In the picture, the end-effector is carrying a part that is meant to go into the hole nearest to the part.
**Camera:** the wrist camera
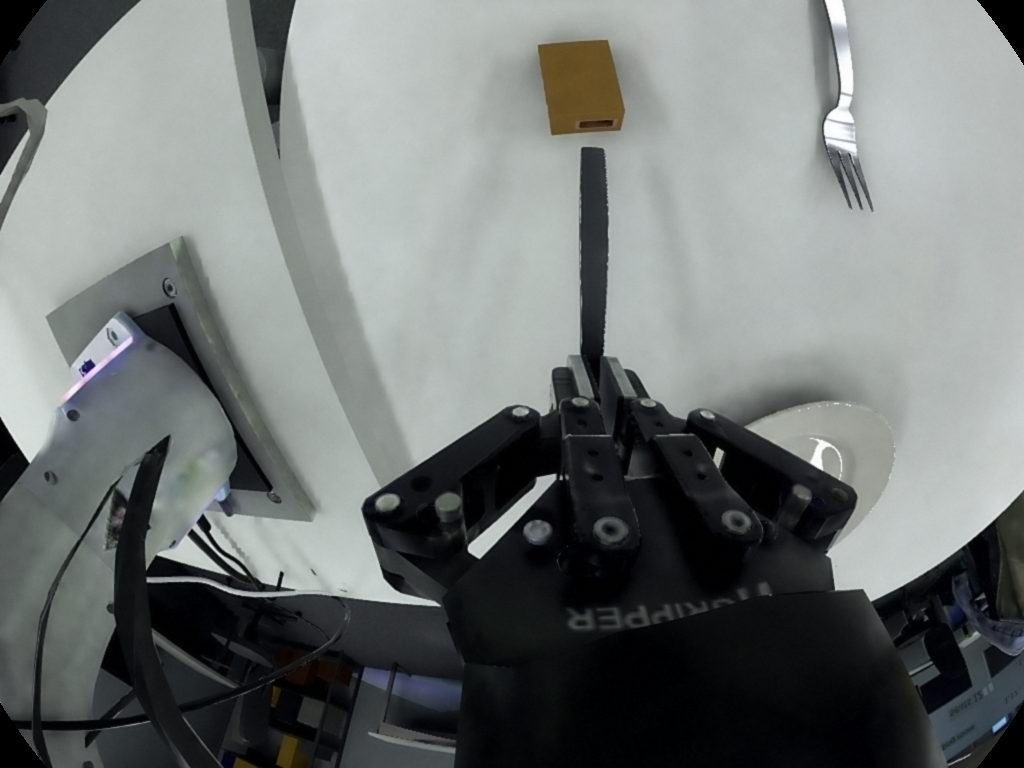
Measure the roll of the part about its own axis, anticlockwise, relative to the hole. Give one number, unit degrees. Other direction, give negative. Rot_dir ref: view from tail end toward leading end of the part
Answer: -5

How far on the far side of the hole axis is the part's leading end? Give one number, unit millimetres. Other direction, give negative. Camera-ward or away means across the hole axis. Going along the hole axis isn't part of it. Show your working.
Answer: Leading end at (592, 148), hole at (596, 124)
Gap along the axis ≈ 14.1 mm
Pushed straight in, it lands at (587, 121)
Its miss has a component of 3.6 px nearer to the camera
Scale that way ≈ 1.05 px/mm
Offset = 3.6 / 1.05 = 3.4 mm
Answer: -3.4

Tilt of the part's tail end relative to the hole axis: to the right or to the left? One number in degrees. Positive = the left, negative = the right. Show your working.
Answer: Leading end at (592, 148)
50 mm back along its center line: (594, 260)
If it were straight, that would be at (608, 259)
The difference has a component of 14.2 px to the left
At about 2.47 px/mm, that's 14.2 / 2.47 = 5.7 mm
Its tail end leans asin(5.7 / 50) = 7° that way, so its leading end points to the right
Answer: 7

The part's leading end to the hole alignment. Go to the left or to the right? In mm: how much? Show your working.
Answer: Leading end at (592, 148), hole at (596, 124)
Gap along the axis ≈ 14.1 mm
Pushed straight in, it lands at (587, 121)
Its miss has a component of 7.8 px to the left
Scale that way ≈ 2.27 px/mm
Offset = 7.8 / 2.27 = 3.4 mm
Answer: right, 3.4 mm
